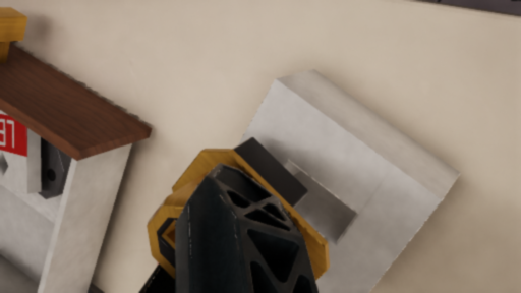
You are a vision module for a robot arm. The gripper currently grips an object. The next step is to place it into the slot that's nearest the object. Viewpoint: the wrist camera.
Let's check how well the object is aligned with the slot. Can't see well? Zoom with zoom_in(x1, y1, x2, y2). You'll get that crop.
zoom_in(190, 20, 440, 270)
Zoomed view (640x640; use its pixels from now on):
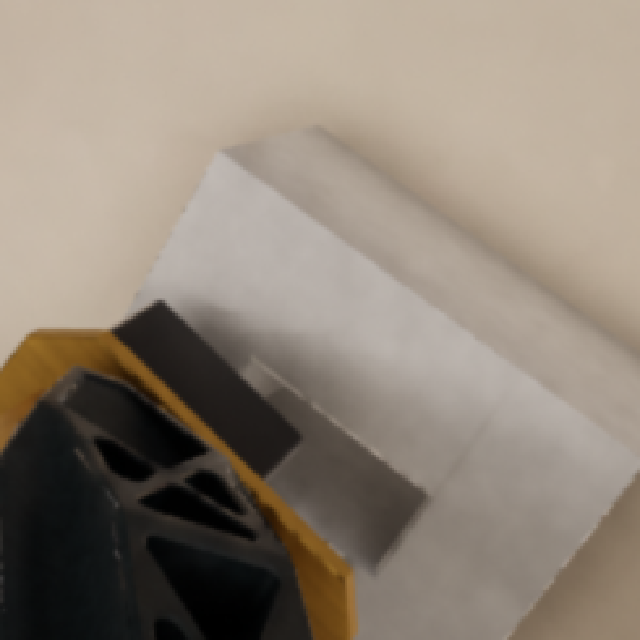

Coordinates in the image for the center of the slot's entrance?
(311, 465)

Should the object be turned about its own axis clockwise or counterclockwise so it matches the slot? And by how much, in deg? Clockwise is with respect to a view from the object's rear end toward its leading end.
counterclockwise, 10 degrees

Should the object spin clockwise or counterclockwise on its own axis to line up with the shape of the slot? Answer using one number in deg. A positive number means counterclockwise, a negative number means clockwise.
10

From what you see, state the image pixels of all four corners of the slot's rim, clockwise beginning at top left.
(247, 356), (430, 496), (375, 575), (199, 435)

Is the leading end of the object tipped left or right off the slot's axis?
left

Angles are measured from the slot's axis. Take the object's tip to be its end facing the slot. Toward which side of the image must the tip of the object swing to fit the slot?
Right

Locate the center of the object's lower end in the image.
(211, 390)

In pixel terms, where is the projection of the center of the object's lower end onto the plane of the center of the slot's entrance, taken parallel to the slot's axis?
(242, 373)

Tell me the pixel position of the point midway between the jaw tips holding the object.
(40, 469)

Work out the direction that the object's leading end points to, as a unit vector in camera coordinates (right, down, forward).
[0.41, -0.27, 0.87]

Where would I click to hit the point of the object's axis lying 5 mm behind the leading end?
(196, 403)

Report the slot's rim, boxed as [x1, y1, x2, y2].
[199, 356, 430, 575]

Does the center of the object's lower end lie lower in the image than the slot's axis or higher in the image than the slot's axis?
higher

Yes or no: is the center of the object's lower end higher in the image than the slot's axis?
yes

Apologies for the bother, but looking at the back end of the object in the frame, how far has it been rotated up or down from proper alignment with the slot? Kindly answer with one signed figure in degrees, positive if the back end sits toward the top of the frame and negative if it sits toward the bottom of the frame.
-3°

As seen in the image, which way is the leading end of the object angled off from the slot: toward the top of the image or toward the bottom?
top

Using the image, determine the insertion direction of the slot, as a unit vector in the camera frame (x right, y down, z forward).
[0.46, -0.21, 0.86]
